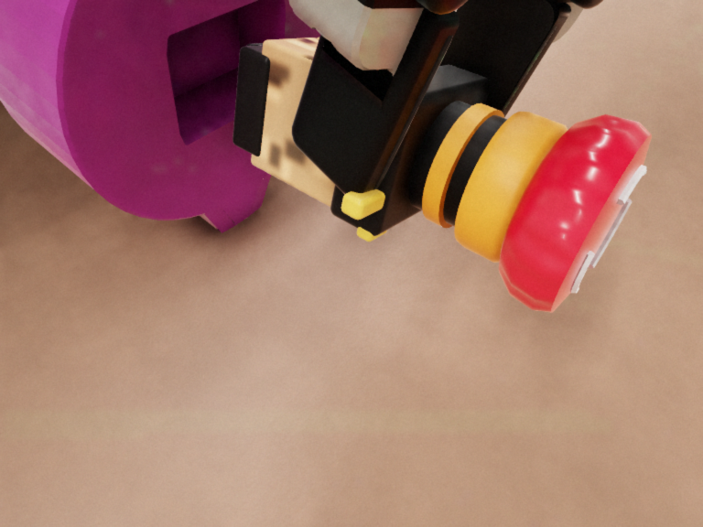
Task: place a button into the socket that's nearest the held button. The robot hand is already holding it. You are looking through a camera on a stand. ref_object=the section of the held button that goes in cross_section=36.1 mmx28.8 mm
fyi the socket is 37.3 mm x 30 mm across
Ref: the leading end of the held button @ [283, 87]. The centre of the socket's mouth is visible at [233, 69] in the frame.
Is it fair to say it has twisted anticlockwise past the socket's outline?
No

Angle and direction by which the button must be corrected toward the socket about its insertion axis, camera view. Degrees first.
16.7° counterclockwise

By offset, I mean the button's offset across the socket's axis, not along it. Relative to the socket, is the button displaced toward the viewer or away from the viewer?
Away from the viewer

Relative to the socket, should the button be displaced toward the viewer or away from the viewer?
Toward the viewer

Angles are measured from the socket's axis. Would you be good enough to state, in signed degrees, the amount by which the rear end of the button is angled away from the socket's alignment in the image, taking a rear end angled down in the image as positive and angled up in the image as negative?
-6.0°

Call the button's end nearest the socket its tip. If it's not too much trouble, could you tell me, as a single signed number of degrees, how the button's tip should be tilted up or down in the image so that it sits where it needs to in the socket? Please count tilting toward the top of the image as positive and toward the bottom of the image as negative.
+6.0°

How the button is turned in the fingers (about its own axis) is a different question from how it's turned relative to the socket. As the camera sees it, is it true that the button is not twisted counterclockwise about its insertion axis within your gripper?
Yes

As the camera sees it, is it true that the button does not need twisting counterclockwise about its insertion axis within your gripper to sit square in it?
No

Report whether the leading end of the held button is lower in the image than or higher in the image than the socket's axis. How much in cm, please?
0.3 cm higher

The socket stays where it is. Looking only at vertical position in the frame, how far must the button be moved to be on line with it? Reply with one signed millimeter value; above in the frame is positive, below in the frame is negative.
-3 mm

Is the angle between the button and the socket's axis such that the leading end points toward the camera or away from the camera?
away

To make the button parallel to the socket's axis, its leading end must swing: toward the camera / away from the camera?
toward
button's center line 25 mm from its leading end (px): [362, 122]
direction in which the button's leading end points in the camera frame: [-0.79, -0.46, 0.41]
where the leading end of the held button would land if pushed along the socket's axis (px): [248, 65]
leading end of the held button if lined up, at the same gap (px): [269, 92]
